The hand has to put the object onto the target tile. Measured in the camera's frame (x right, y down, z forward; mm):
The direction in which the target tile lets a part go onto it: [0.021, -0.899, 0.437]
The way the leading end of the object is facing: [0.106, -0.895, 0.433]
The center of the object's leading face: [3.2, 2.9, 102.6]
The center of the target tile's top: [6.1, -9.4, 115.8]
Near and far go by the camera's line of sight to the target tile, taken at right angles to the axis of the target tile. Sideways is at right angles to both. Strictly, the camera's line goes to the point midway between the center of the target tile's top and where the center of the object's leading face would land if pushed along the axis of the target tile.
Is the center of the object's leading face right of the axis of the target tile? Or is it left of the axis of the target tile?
Left
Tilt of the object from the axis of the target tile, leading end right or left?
Right
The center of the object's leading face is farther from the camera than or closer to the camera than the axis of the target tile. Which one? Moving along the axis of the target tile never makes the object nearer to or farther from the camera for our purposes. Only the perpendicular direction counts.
Closer
